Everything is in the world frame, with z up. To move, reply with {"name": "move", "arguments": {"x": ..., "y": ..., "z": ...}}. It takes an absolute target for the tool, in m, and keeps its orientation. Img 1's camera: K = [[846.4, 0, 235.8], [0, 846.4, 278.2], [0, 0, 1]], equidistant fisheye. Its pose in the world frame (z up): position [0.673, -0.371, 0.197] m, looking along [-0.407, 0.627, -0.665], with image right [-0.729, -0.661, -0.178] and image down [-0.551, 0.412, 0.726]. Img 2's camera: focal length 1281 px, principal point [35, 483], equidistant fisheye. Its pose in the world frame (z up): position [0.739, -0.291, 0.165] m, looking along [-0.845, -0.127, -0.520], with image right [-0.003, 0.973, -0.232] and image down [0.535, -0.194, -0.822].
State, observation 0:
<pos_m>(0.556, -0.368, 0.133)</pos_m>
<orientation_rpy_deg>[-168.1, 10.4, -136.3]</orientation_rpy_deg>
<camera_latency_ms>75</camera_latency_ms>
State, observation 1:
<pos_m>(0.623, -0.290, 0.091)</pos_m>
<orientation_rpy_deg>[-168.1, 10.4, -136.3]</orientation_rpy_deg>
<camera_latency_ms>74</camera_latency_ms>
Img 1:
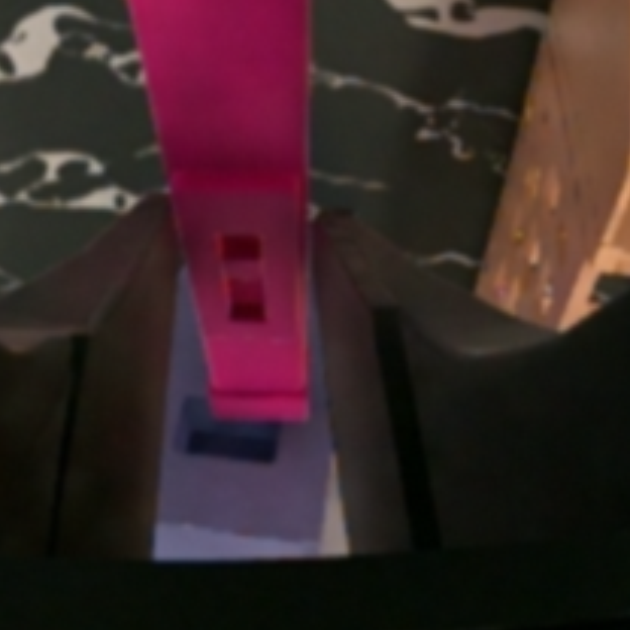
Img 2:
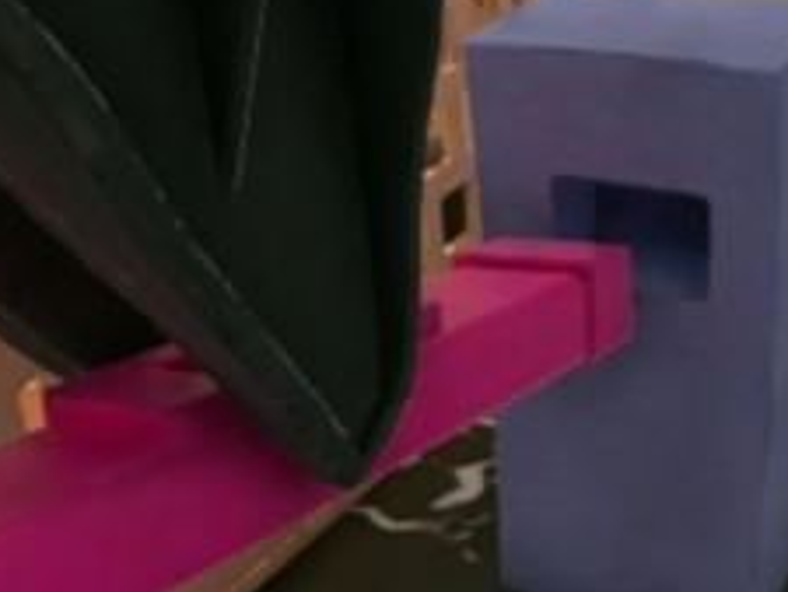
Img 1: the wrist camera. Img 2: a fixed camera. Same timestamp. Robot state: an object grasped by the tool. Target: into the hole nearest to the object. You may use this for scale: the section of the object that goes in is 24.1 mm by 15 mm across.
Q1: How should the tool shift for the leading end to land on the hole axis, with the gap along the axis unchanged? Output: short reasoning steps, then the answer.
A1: Now at (0.623, -0.290, 0.091)
Move by (0.006, 0.006, 0.006)
x: 0.623 + 0.006 = 0.629
y: -0.290 + 0.006 = -0.284
z: 0.091 + 0.006 = 0.097
=> {"name": "move", "arguments": {"x": 0.629, "y": -0.284, "z": 0.097}}
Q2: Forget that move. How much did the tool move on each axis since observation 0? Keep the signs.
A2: (0.067, 0.078, -0.042)
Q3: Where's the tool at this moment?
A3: (0.623, -0.290, 0.091)
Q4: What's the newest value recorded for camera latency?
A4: 74 ms
